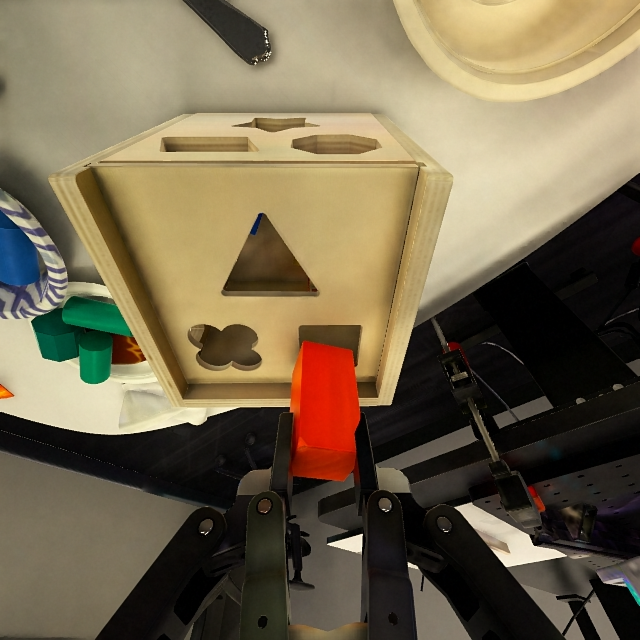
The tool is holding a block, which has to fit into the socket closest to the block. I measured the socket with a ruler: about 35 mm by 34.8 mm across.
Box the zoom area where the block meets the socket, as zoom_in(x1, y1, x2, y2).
zoom_in(210, 290, 410, 490)
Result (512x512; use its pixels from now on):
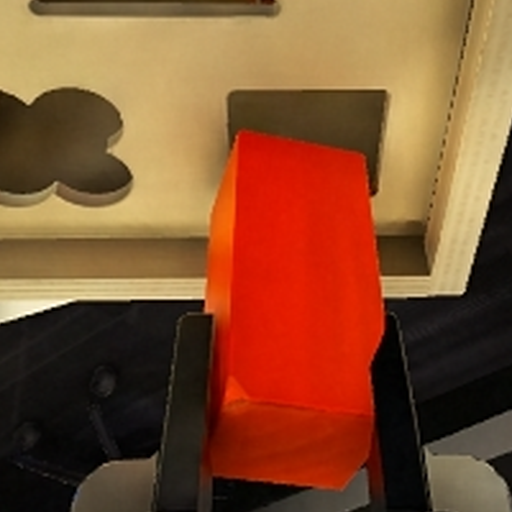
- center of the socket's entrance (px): (306, 147)
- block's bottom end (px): (285, 182)
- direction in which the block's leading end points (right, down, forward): [-0.02, -0.65, 0.76]
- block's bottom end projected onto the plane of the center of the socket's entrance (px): (285, 168)
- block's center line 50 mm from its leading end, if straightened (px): (289, 393)
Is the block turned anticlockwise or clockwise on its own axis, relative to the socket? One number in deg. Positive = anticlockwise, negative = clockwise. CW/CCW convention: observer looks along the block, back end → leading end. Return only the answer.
-15
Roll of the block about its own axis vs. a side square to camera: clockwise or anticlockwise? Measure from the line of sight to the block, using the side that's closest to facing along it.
clockwise
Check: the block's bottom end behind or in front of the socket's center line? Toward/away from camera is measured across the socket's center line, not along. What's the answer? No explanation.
behind
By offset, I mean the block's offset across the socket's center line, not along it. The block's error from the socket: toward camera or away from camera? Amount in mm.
Away from camera, 7 mm.
